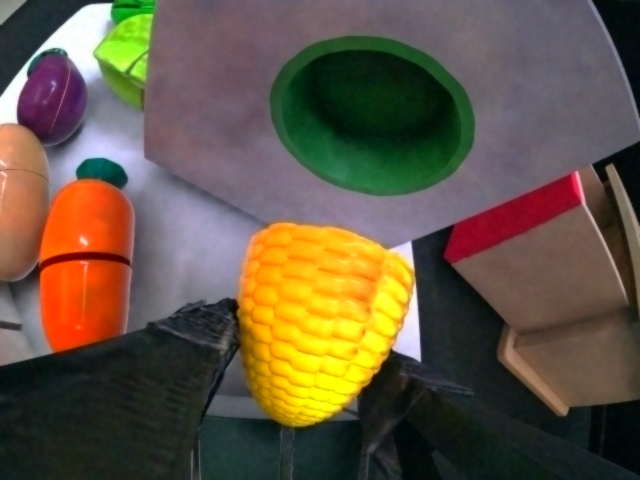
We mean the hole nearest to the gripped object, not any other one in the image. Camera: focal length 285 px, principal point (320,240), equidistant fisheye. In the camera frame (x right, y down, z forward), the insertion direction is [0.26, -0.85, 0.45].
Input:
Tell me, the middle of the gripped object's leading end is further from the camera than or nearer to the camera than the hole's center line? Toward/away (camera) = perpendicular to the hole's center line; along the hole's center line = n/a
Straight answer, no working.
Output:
further

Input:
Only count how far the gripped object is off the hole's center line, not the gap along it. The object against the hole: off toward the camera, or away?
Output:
away
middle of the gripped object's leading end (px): (330,268)
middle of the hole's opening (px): (368,129)
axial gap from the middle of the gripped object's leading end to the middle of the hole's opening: 25.9 mm
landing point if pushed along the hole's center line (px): (352,187)
